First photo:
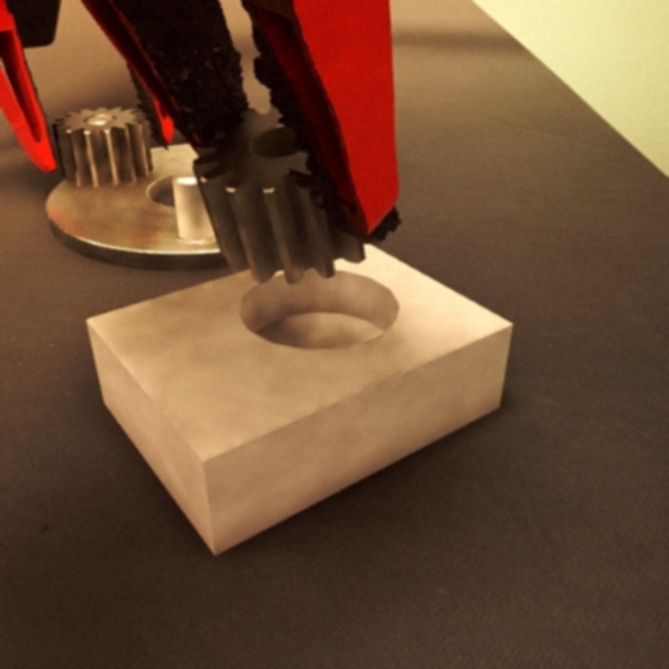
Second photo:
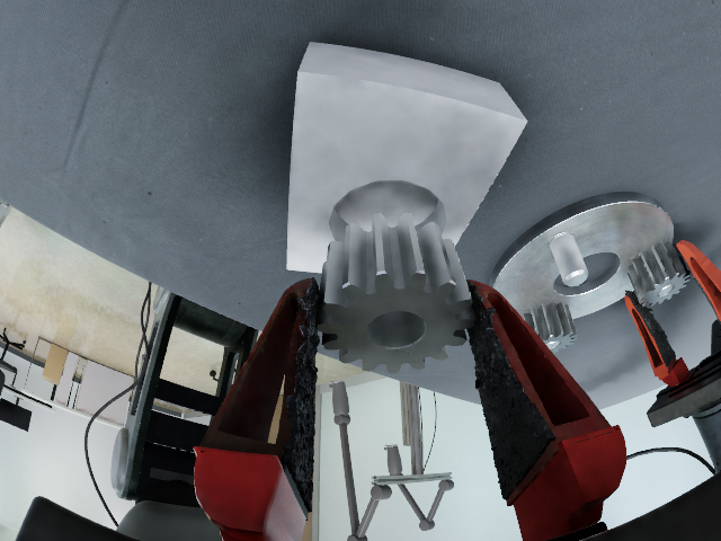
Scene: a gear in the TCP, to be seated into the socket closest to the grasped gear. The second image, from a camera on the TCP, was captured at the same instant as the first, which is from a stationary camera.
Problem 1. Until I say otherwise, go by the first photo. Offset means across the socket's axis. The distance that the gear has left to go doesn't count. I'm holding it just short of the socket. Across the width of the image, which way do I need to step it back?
To the right.

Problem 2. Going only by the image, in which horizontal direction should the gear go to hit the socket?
Rightward

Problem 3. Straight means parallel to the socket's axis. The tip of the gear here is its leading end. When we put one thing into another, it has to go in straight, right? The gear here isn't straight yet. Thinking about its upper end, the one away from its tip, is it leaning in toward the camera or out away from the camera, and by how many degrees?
In toward the camera, 10 degrees.

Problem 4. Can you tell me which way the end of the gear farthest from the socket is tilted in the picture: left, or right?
Left

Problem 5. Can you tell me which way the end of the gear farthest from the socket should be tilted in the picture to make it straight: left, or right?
Right

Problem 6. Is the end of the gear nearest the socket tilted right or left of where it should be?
right

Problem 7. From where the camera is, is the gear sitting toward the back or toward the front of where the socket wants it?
front

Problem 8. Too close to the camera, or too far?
Too close.
